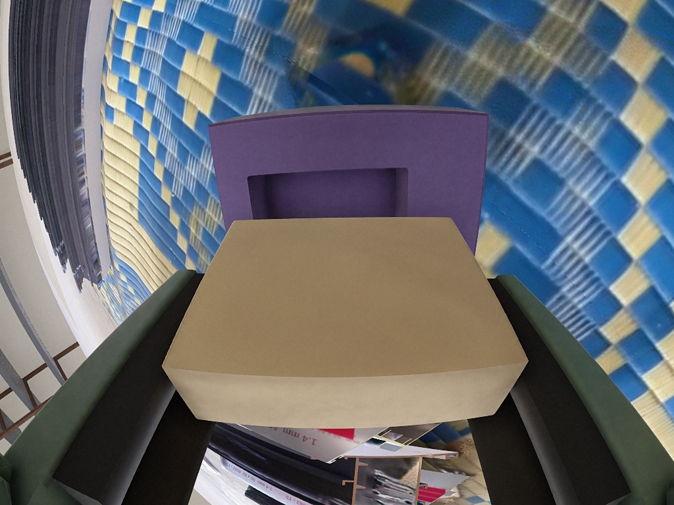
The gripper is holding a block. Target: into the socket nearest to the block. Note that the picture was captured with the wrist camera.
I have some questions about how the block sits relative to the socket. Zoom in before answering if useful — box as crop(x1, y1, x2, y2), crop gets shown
crop(100, 70, 510, 480)
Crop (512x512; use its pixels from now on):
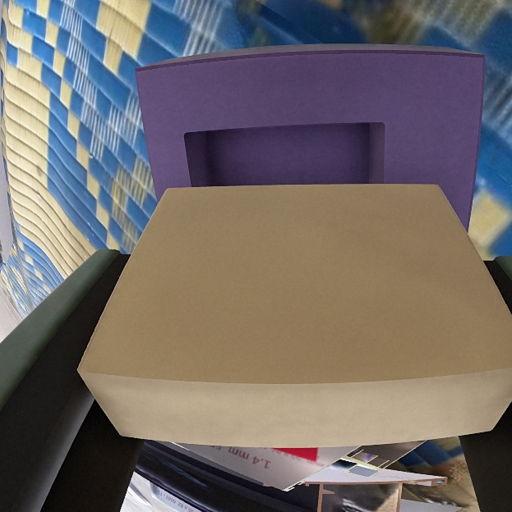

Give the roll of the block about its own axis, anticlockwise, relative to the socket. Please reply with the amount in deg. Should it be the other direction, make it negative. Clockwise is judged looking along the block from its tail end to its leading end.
-2

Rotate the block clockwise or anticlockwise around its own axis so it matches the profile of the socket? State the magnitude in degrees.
anticlockwise, 2°
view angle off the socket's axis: 26°
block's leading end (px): (303, 290)
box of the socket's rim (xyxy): [183, 122, 385, 295]

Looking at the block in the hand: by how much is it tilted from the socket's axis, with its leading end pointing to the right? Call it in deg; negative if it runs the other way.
0
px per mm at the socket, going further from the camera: 3.3

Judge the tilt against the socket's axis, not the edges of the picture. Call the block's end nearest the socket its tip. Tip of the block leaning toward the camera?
Yes
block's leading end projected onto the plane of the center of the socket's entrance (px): (302, 218)
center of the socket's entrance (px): (288, 217)

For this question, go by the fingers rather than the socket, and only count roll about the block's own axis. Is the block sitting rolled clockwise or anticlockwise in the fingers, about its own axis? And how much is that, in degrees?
anticlockwise, 1°
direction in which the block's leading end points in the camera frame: [0.00, -0.56, 0.83]
